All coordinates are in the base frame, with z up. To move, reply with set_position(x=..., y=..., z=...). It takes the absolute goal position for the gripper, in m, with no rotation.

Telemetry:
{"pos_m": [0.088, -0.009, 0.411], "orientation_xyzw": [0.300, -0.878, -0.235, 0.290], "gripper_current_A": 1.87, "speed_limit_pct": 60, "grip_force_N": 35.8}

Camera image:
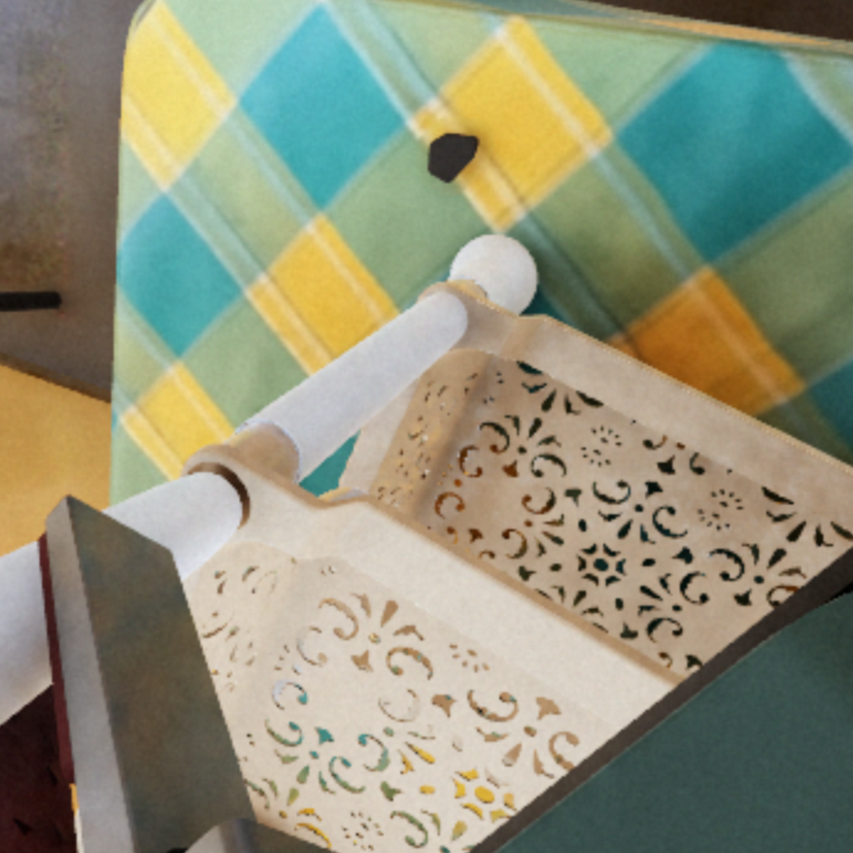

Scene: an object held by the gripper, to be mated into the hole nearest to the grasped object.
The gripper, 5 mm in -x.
set_position(x=0.083, y=-0.009, z=0.411)
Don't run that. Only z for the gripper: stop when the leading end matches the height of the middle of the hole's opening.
set_position(x=0.088, y=-0.009, z=0.406)
